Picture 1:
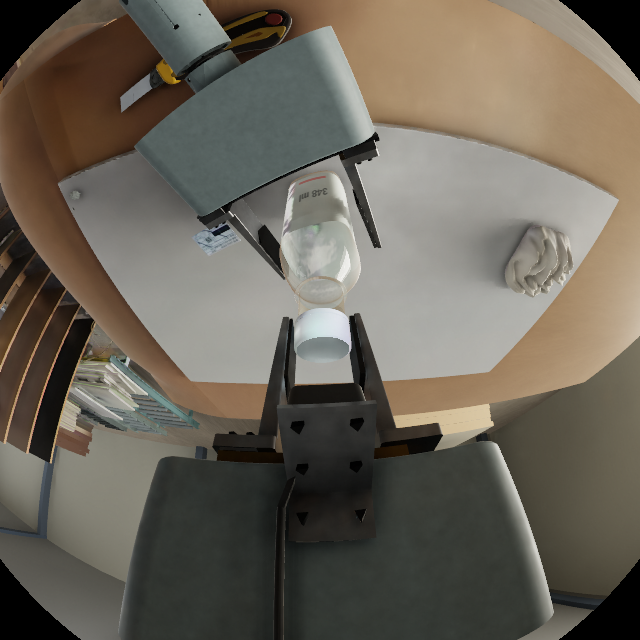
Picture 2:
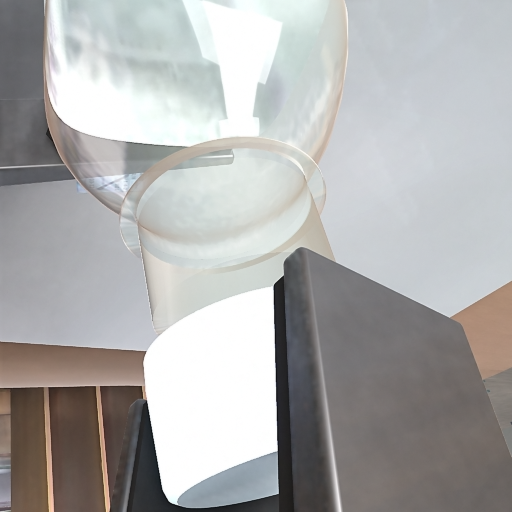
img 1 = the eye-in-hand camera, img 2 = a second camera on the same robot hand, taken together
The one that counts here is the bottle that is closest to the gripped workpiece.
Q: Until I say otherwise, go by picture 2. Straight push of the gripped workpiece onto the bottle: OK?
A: Yes. It's lined up and straight, so slide it straight on.

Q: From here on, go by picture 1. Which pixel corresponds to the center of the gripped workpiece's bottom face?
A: [321, 324]

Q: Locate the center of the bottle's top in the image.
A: [321, 317]

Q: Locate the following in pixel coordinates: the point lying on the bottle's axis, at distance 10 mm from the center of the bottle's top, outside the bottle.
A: [322, 328]

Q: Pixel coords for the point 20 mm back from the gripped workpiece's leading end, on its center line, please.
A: [323, 350]

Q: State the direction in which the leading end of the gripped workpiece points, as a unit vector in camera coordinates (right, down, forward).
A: [-0.03, -0.81, 0.58]

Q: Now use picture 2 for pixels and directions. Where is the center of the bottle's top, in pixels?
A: [249, 308]

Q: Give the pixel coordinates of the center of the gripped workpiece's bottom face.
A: [258, 343]

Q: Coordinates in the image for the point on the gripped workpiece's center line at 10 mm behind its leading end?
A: [274, 402]

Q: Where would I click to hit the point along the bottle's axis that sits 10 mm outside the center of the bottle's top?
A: [263, 362]

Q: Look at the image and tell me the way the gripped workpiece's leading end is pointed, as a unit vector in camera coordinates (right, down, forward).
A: [-0.25, -0.82, 0.51]

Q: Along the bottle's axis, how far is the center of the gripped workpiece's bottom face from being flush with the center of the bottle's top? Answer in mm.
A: 6.7 mm

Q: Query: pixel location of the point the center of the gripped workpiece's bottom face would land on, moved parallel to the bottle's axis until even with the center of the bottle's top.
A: [249, 308]

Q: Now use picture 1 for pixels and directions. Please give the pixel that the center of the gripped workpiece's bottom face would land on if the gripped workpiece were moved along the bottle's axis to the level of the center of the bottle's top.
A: [321, 317]

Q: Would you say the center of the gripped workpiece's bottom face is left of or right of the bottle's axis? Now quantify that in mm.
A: 0.0 mm
